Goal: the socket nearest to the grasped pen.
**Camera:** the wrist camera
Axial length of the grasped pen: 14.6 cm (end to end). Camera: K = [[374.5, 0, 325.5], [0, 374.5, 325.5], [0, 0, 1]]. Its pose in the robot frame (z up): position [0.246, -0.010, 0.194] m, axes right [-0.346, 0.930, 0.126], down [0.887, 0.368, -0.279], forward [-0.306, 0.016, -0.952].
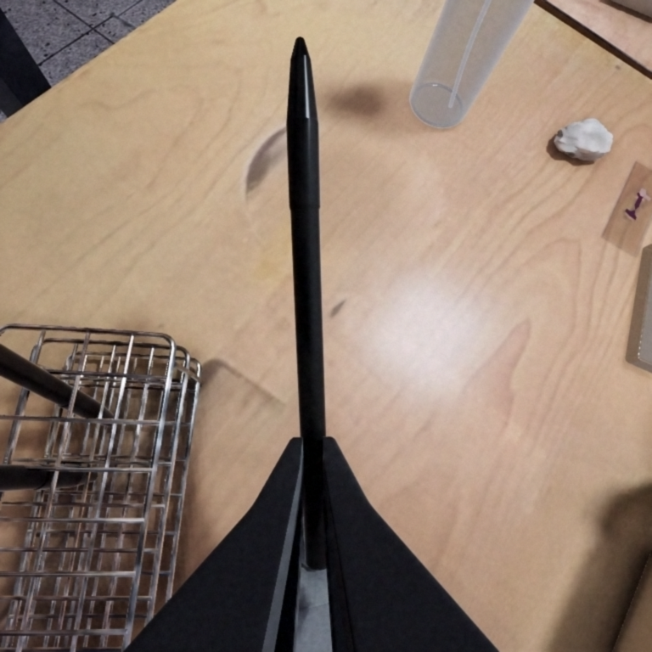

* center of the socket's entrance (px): (315, 553)
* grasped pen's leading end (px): (317, 560)
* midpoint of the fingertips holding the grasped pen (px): (312, 453)
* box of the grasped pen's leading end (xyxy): [305, 551, 330, 571]
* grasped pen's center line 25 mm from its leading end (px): (315, 487)
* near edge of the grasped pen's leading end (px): (315, 571)
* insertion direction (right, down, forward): [-0.19, 0.95, 0.25]
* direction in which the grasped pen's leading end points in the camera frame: [0.02, 0.99, 0.16]
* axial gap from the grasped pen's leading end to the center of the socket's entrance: 2.0 mm
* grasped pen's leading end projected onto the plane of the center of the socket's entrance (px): (316, 566)
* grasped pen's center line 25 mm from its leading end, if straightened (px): (333, 493)
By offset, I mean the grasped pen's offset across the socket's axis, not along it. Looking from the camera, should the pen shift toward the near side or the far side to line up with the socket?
Far side
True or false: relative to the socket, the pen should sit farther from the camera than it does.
True
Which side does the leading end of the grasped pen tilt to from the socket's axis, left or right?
right
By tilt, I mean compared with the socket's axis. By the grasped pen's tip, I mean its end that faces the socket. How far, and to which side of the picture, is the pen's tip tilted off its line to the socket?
13° to the right
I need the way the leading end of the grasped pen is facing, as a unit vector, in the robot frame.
[0.82, 0.39, -0.43]
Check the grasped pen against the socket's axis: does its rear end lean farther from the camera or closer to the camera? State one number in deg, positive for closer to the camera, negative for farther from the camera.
-3
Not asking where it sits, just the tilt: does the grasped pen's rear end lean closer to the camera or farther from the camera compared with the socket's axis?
farther
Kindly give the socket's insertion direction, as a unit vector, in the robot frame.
[0.83, 0.17, -0.52]
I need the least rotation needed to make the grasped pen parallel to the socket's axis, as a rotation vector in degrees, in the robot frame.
[-7, 4, -10]
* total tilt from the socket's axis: 13°
